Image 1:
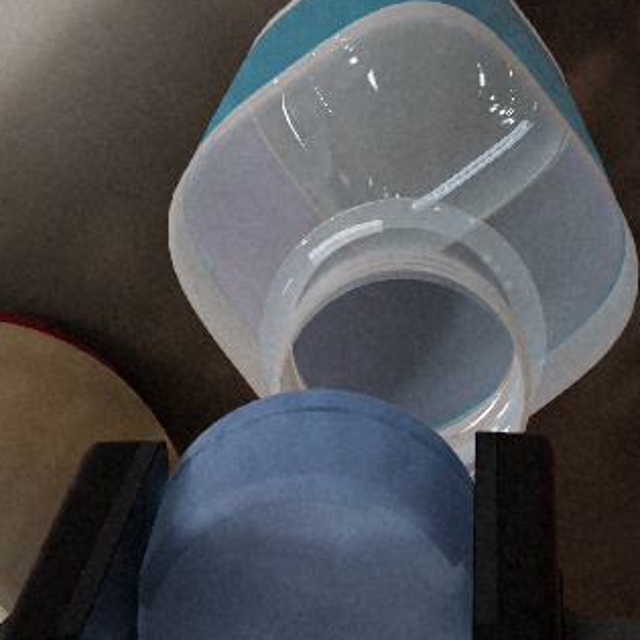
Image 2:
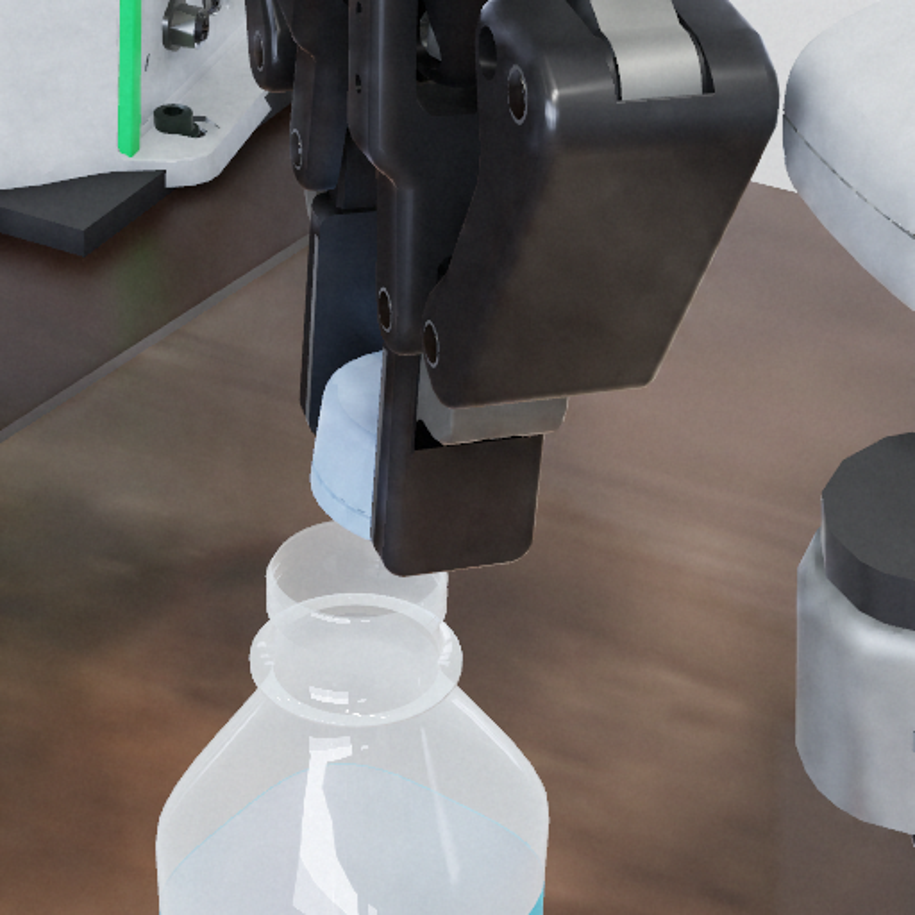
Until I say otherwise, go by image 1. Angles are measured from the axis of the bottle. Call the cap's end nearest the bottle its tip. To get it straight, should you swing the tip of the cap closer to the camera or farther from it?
farther
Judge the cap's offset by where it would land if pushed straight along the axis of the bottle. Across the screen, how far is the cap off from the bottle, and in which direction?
7 mm to the left
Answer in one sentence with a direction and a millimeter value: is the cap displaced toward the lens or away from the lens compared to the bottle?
It is displaced 7 mm away from the lens.
